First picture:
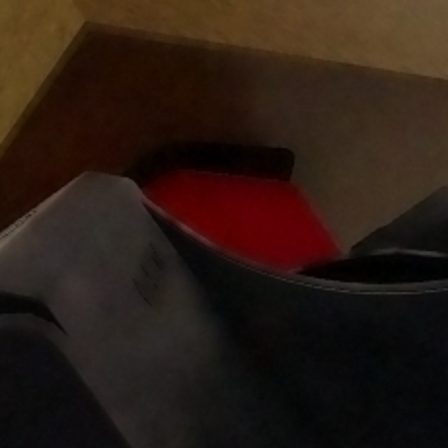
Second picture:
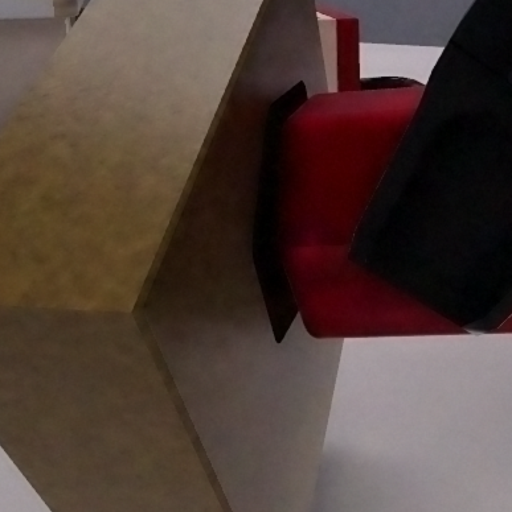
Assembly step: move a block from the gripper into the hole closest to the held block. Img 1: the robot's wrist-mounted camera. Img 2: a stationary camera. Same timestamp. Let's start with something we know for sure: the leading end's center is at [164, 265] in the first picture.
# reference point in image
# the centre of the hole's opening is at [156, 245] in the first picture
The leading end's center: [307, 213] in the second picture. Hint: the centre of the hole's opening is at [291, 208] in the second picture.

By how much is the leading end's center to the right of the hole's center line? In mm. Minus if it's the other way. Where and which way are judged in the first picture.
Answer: 0

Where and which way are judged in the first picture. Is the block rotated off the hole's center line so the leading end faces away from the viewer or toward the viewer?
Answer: away

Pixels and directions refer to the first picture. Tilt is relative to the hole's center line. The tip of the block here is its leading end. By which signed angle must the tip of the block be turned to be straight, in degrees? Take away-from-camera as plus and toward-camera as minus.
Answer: -5°

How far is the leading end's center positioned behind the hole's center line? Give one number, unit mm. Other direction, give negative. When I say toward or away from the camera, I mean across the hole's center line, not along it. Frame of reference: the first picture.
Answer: 1

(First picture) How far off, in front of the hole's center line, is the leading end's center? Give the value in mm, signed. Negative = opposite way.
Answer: -1

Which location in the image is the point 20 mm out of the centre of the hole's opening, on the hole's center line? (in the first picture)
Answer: [225, 364]

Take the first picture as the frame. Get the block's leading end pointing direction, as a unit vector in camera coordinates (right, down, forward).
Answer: [-0.39, -0.64, 0.66]

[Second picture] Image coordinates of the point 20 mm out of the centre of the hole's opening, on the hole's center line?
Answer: [405, 212]

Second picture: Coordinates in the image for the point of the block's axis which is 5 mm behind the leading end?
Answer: [335, 212]

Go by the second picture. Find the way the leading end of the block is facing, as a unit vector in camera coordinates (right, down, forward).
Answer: [-0.99, 0.05, 0.13]

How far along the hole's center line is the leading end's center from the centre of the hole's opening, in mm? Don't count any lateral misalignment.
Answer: 3 mm

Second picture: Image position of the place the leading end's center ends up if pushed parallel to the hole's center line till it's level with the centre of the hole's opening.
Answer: [291, 212]

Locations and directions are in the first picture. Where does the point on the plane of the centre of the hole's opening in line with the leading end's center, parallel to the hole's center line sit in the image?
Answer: [155, 248]
